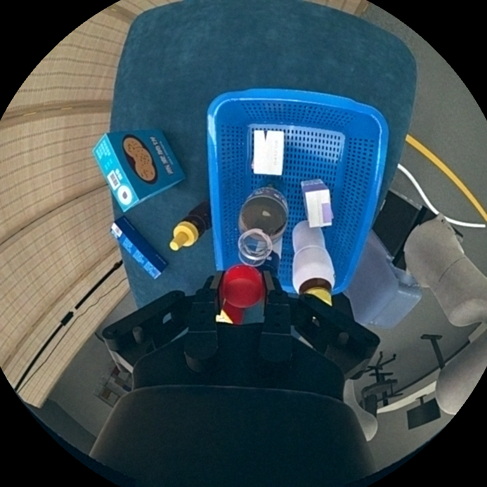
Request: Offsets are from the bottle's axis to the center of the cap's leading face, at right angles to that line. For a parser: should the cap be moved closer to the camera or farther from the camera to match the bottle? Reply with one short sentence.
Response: It should be moved closer to the camera.

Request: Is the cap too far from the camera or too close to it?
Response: Too far from the camera, by 8 mm.

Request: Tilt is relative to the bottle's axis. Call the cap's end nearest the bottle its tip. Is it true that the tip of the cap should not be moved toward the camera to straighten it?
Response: No

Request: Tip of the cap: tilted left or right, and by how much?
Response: Left by 9°
